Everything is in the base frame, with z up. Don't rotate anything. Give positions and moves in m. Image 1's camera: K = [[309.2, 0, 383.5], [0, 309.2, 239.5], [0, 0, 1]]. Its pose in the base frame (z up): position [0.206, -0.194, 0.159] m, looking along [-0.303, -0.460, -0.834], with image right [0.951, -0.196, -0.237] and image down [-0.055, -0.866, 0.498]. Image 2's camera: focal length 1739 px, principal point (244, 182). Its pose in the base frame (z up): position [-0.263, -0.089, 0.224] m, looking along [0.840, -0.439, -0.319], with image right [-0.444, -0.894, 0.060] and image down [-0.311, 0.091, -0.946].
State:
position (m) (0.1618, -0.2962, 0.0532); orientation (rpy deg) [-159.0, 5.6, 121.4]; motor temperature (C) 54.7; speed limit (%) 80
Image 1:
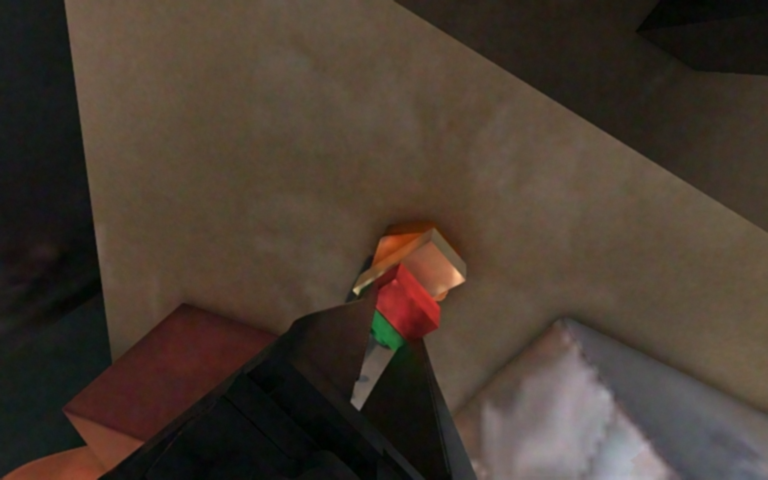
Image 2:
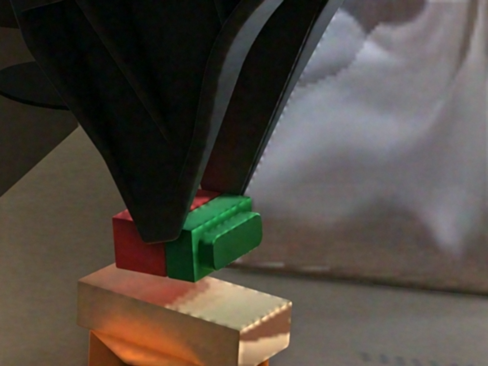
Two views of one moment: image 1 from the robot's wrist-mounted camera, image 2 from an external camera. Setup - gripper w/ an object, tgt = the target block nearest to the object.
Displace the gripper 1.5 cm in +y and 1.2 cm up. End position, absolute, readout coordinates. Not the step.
(0.1618, -0.2812, 0.0652)

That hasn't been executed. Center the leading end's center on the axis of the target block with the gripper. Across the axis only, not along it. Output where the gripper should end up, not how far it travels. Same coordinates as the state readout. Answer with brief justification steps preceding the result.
Now at (0.1618, -0.2962, 0.0532)
Move by (0.0008, -0.0005, 0.0000)
x: 0.1618 + 0.0008 = 0.1626
y: -0.2962 - 0.0005 = -0.2967
z: 0.0532 + 0.0000 = 0.0532
=> (0.1626, -0.2967, 0.0532)
